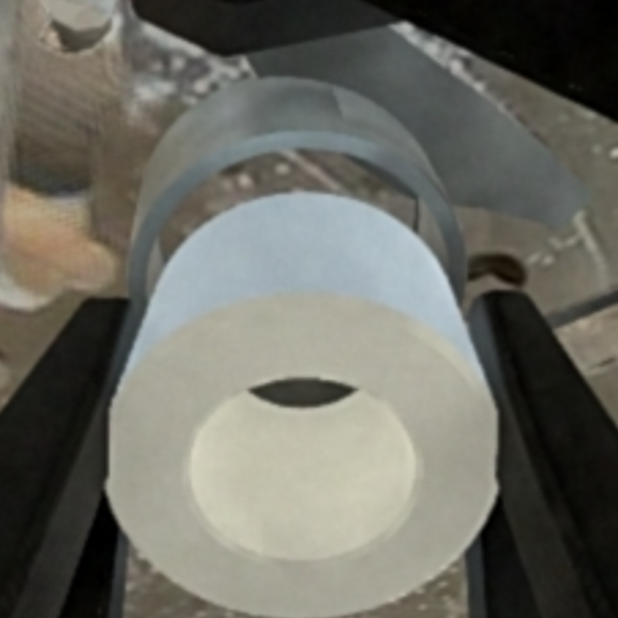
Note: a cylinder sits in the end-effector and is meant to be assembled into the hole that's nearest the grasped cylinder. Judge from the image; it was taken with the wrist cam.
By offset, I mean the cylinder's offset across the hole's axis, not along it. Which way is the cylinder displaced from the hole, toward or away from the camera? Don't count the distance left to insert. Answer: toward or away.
away

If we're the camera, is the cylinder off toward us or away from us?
away from us

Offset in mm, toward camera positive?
-4 mm

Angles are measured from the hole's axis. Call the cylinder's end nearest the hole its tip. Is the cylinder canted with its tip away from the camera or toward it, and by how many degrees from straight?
Tip away from the camera, 7°

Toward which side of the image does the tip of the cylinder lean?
Right

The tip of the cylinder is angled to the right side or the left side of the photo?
It is angled to the right side.

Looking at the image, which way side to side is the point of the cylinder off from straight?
Right
